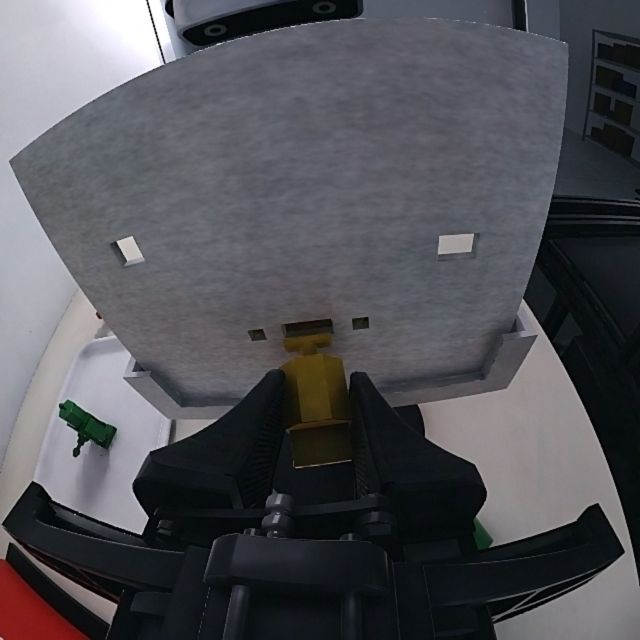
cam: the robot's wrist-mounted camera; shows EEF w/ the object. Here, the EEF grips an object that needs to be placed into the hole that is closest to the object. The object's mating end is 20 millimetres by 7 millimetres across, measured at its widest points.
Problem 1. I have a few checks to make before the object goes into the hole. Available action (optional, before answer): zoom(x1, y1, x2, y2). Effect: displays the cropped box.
zoom(140, 270, 370, 500)
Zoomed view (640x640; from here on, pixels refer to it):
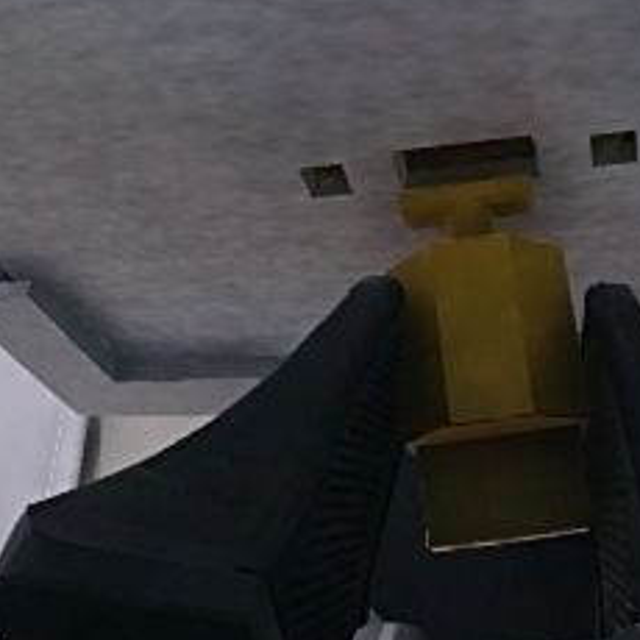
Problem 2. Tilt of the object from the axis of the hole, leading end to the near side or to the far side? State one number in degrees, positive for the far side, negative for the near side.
-13
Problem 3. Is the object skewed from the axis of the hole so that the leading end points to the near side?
yes
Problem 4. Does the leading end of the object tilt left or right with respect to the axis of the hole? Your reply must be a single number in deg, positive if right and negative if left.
-8
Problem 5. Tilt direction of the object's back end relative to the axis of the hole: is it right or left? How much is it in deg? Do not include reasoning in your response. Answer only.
right, 8 degrees
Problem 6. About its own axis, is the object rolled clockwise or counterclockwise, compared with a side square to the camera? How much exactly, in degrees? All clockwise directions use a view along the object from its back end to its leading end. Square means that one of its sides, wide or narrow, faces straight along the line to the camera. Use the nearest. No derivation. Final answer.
counterclockwise, 2 degrees
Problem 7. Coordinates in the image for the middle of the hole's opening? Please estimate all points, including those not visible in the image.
(466, 165)
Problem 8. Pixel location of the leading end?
(465, 188)
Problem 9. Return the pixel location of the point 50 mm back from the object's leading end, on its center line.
(510, 521)
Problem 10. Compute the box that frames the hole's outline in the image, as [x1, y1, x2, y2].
[392, 138, 538, 191]
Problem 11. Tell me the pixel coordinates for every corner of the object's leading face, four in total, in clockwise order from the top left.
(397, 187), (530, 168), (531, 189), (404, 208)
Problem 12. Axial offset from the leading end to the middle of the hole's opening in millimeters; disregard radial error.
4.7 mm
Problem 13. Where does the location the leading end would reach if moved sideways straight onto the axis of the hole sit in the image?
(466, 188)
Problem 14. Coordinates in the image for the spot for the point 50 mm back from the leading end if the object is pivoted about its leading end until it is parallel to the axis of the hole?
(460, 503)
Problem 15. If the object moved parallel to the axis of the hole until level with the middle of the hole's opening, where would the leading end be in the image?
(466, 166)
